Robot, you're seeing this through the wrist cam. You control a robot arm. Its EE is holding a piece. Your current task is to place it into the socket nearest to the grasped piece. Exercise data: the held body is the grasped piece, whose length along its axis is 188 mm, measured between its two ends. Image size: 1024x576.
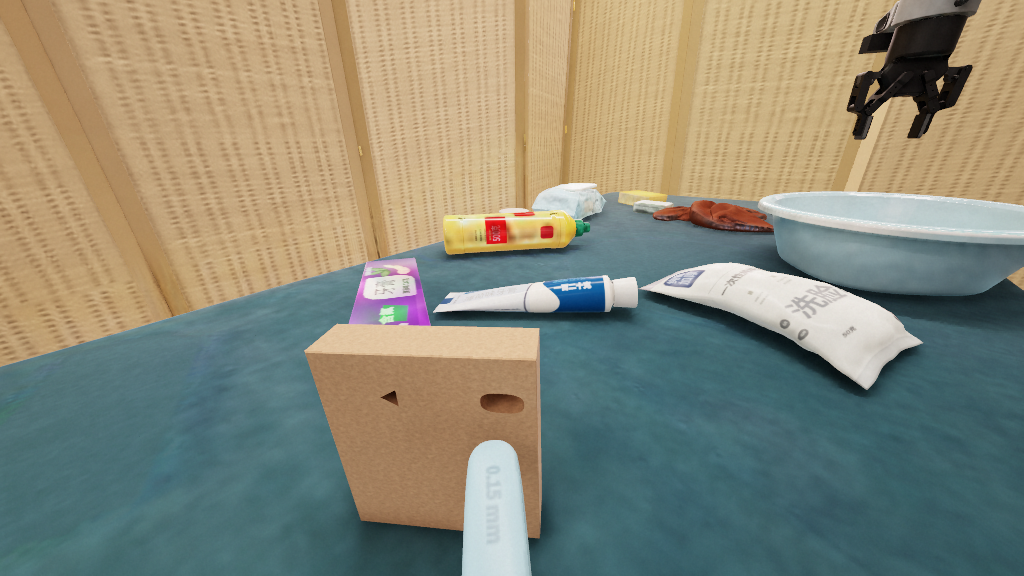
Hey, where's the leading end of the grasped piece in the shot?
(493, 441)

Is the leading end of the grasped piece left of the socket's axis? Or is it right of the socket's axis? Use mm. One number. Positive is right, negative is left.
-0.2

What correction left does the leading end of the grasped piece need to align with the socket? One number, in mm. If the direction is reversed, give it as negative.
-0.2

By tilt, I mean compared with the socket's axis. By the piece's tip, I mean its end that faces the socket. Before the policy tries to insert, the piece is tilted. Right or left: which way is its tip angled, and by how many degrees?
Left, 10.0 degrees

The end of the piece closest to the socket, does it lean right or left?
It leans left.

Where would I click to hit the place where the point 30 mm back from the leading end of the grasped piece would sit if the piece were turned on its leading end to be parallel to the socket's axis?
(471, 545)

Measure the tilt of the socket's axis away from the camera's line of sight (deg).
42.9°

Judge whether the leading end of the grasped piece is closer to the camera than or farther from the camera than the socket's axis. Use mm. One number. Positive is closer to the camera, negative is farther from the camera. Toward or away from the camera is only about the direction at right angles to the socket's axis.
-0.7

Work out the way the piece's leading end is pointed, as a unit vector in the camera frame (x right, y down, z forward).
[-0.05, -0.42, 0.91]

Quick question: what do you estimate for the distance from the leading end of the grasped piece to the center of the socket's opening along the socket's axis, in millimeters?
16.2 mm

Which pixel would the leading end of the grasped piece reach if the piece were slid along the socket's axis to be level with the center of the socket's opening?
(501, 404)

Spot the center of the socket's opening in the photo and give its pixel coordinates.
(502, 403)
